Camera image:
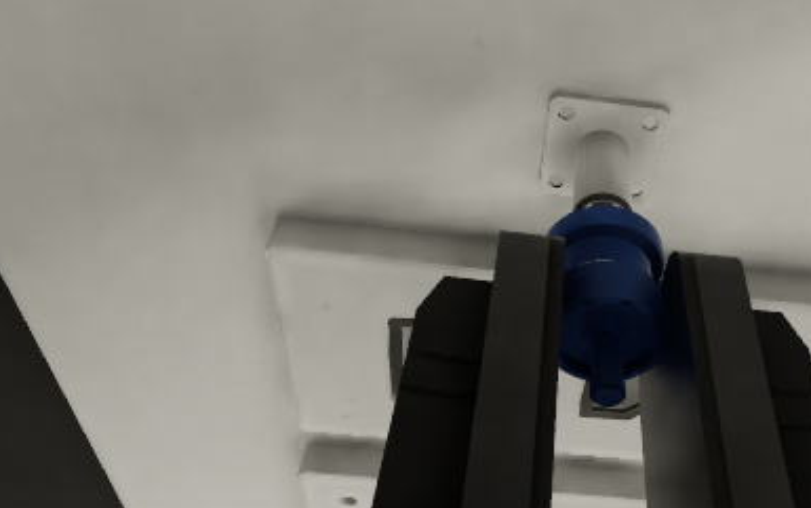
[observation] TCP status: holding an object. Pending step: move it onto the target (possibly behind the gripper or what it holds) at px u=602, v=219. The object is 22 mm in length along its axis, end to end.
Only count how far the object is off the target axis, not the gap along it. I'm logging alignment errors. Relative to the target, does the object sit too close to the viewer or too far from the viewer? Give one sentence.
It sits too close to the viewer.

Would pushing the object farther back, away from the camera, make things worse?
No

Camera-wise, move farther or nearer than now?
Farther
